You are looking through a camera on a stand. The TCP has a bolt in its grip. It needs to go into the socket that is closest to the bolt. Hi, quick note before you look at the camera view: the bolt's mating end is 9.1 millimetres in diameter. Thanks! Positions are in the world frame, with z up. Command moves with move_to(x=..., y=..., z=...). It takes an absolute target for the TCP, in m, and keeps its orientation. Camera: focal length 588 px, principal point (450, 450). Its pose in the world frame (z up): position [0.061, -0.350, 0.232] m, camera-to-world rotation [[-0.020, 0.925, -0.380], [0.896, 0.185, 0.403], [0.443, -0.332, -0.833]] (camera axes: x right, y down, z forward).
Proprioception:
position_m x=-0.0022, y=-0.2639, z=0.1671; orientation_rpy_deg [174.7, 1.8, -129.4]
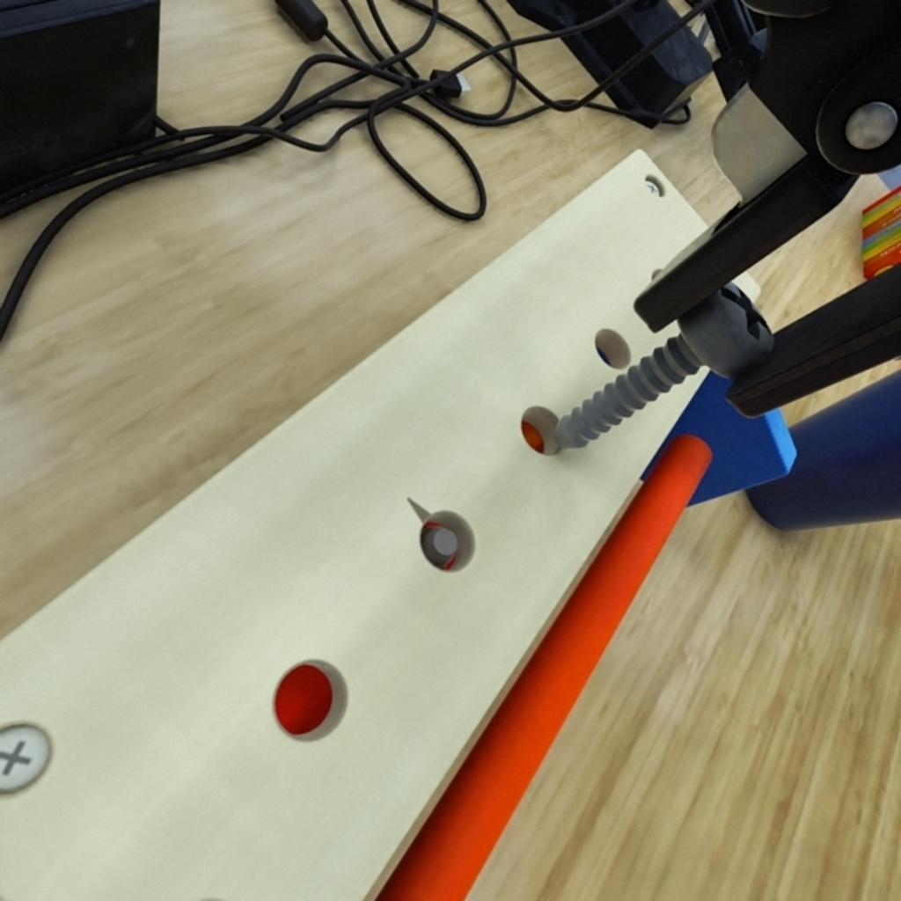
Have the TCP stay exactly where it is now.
move_to(x=-0.0022, y=-0.2639, z=0.1671)
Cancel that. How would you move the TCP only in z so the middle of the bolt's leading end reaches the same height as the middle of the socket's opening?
move_to(x=-0.0022, y=-0.2639, z=0.1644)
